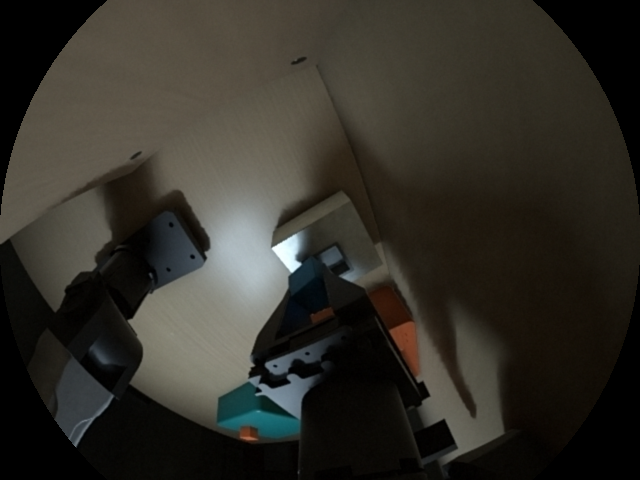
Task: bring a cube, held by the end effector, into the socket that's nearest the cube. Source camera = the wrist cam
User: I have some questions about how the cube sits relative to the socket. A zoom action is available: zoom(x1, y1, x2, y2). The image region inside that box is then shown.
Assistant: zoom(240, 190, 390, 340)
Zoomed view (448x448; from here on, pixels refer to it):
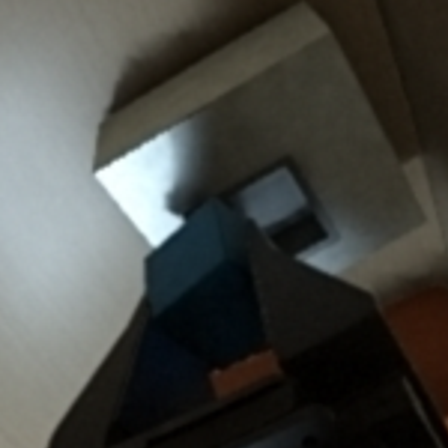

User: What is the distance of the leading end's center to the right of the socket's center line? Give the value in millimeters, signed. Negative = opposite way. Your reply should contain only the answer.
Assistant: -17.5

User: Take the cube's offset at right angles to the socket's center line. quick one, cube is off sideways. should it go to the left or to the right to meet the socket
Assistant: to the right

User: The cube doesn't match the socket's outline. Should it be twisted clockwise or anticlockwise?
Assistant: clockwise

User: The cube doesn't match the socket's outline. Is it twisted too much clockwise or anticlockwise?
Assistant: anticlockwise

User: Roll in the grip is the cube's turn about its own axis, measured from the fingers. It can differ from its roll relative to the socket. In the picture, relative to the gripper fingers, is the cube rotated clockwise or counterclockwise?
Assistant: It's rotated counterclockwise.

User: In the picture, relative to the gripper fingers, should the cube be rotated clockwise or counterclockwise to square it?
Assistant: It should be rotated clockwise.

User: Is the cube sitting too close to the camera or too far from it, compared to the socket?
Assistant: Too close
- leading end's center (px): (212, 253)
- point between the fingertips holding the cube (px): (215, 259)
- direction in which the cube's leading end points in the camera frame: [-0.14, -0.46, 0.87]
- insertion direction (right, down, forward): [-0.13, -0.45, 0.88]
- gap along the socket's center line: 14.7 mm
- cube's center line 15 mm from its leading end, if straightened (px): (217, 285)
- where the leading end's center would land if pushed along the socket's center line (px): (207, 226)
